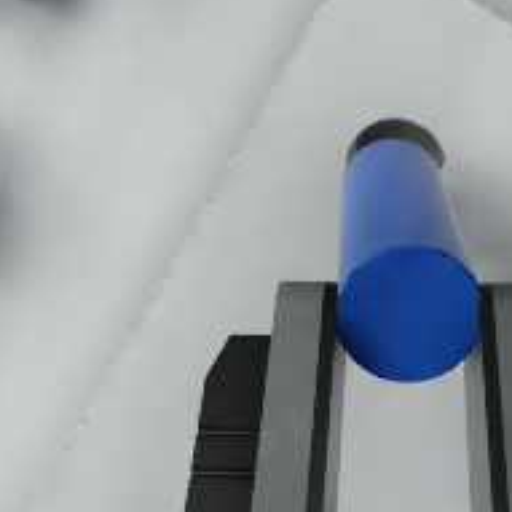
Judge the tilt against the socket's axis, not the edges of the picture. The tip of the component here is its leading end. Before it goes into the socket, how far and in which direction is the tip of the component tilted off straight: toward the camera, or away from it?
2° away from the camera
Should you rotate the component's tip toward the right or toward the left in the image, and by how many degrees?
Toward the right, 6°
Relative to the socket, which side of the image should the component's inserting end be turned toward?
Right
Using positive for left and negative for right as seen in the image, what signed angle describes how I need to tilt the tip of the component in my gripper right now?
-6°
